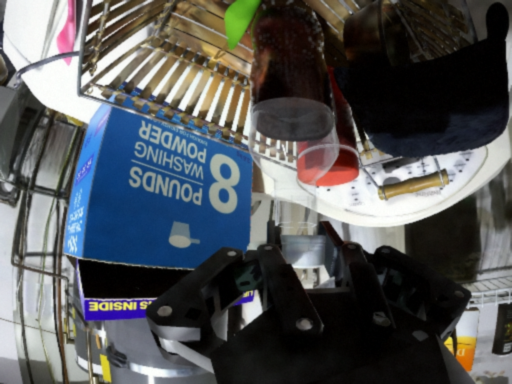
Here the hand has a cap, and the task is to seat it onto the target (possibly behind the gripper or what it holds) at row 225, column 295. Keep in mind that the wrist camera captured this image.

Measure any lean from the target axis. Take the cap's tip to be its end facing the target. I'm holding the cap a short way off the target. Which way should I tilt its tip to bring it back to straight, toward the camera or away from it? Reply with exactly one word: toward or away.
away

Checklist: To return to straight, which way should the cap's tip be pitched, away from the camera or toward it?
The tip should be pitched 4° away from the camera.

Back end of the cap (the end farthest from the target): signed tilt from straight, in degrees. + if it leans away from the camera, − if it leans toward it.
4°

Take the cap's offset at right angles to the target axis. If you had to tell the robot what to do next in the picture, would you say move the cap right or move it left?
I'd say move it left.

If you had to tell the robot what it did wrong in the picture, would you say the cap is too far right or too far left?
I'd say it's too far right.

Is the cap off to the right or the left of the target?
It's off to the right.
